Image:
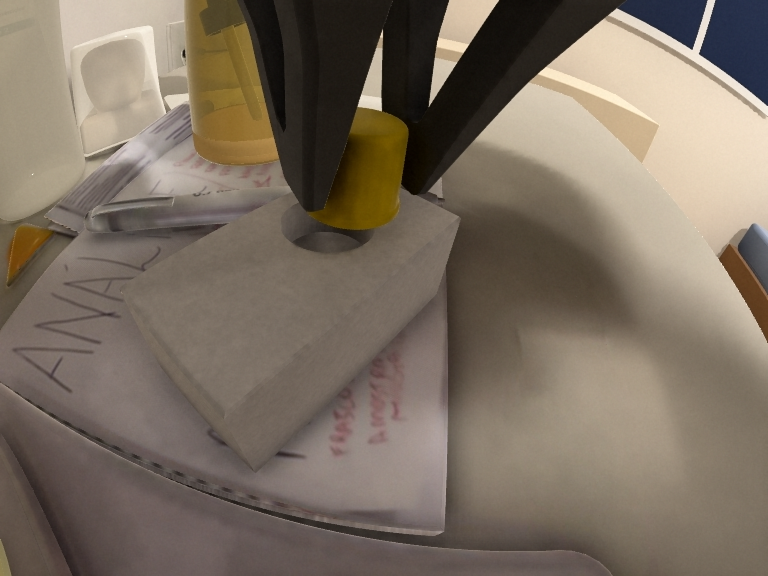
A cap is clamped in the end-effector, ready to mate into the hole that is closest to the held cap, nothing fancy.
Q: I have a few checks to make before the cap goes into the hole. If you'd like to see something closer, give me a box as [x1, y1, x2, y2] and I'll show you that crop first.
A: [260, 60, 520, 320]
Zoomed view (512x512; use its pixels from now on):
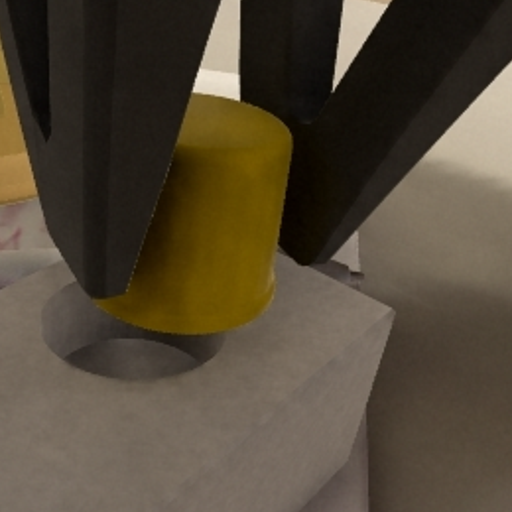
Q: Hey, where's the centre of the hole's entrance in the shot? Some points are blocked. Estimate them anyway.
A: (133,319)
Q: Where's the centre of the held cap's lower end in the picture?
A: (178,277)
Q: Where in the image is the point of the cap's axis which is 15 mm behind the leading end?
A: (193,154)
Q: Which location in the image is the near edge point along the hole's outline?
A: (127,379)
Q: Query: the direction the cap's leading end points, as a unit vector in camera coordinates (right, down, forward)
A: [-0.15, 0.70, 0.70]
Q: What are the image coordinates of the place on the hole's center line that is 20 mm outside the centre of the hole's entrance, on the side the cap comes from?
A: (143,168)
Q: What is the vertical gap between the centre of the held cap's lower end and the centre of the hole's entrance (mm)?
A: 8.3 mm
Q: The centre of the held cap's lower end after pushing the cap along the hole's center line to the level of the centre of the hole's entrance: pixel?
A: (172,336)
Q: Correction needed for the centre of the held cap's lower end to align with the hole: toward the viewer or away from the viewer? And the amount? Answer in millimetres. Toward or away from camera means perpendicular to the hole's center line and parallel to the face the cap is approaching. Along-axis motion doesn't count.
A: away, 3.1 mm
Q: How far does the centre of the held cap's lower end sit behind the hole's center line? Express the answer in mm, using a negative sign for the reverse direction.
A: -3.1
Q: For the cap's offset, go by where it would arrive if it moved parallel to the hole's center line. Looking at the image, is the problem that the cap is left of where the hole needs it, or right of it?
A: It's right of it.
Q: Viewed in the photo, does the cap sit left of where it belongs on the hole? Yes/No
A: No
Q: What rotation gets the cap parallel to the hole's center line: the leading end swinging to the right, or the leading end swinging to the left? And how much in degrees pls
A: right, 1.1°
